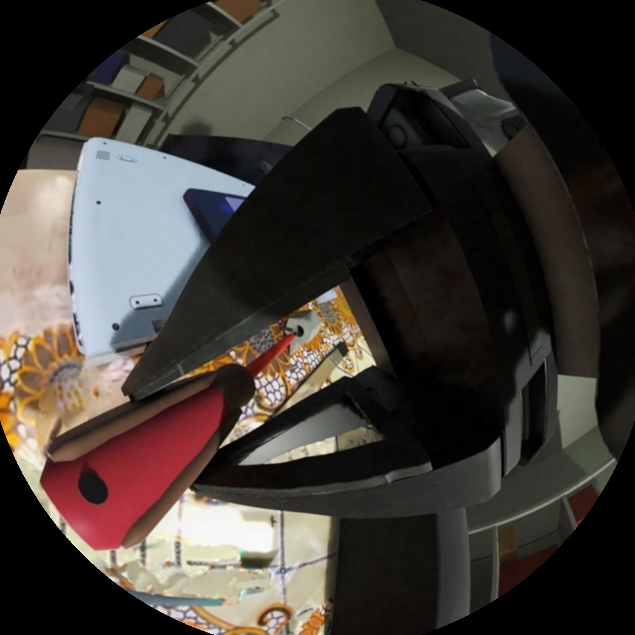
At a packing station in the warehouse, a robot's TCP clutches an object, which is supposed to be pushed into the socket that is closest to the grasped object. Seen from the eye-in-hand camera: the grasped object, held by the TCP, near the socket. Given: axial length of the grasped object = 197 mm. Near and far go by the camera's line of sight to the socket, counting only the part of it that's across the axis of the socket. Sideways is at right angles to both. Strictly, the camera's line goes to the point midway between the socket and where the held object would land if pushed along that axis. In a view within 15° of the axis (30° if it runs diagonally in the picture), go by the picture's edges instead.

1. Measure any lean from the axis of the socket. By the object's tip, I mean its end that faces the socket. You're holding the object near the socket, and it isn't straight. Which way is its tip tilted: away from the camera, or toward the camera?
away
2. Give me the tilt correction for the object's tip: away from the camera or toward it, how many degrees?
Toward the camera, 14.5°
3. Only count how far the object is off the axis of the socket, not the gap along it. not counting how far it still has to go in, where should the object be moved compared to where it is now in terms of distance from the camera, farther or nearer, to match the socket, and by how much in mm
nearer, 2 mm
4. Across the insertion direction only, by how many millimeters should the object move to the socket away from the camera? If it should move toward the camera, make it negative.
-2 mm
